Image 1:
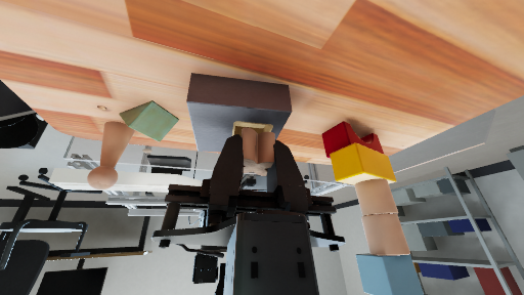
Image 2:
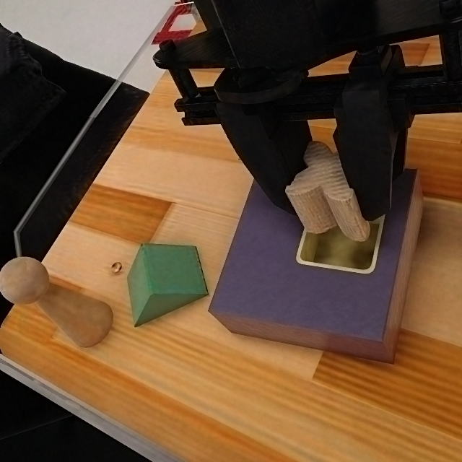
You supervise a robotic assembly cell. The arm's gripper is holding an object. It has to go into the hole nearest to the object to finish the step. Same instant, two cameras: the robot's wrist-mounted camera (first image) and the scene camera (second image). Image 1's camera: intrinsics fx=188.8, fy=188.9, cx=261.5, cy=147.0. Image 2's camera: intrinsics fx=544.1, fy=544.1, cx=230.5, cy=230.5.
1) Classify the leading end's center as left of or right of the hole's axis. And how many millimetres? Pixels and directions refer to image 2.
4.7 mm right
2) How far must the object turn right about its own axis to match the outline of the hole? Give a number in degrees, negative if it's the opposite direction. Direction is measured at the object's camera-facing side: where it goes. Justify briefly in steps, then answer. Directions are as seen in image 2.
Across its leading end, its midline runs from x=314, y=207 to x=377, y=213
Matched to the hole, that would run from x=314, y=209 to x=377, y=211
So it's rolled about 5° left
Answer: 5
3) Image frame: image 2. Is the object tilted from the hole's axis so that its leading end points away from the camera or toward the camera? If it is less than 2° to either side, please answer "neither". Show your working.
If it were straight, the object would be seen about 35° from end-on
It's seen about 40° from end-on
Its tail end leans 40 - 35 = 5° away from the camera, so its leading end points toward the camera
Answer: toward
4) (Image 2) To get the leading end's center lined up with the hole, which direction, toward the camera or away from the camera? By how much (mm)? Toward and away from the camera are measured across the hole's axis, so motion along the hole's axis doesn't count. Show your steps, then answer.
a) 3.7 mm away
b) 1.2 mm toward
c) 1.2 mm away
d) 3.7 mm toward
Image 2: leading end at x=344, y=210, hole at x=341, y=233
Image 1: leading end at x=255, y=139, hole at x=251, y=133
Let g be the gap along the axis, d the offset away from image 2's camera, and s the offset to the right in image 2
s ≈ 4.7 mm
In image 2 it looks 7.5 mm out along the axis: 0.55 g + 0.84 d - 0.02 s = 7.5
In image 1 it looks 4.4 mm out along the axis: 0.86 g - 0.47 d - 0.19 s = 4.4
Solving: g = 8.2 mm, d = 3.7 mm
Answer: d
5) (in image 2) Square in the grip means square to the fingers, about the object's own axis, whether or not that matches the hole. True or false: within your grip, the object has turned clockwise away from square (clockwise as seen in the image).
True
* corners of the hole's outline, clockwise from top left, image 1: x=235, y=122, x=272, y=125, x=264, y=142, x=233, y=140
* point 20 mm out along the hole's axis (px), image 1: x=252, y=155
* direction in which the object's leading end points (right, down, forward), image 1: [0.00, -0.86, 0.51]
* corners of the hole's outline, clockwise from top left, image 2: x=315, y=200, x=384, y=204, x=370, y=270, x=298, y=262
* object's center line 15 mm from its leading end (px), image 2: x=334, y=185
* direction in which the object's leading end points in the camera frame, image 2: [0.41, 0.56, 0.72]
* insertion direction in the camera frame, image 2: [0.38, 0.50, 0.78]
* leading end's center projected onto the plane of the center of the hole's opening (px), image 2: x=349, y=221
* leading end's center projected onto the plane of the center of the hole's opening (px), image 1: x=255, y=129
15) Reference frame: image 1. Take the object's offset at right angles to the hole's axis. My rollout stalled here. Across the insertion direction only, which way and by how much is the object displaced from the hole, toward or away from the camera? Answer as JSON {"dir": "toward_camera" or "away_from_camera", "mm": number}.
{"dir": "toward_camera", "mm": 5.2}
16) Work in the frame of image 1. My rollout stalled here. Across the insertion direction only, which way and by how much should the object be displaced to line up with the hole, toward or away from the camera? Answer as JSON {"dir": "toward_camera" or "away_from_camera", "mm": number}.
{"dir": "away_from_camera", "mm": 5.2}
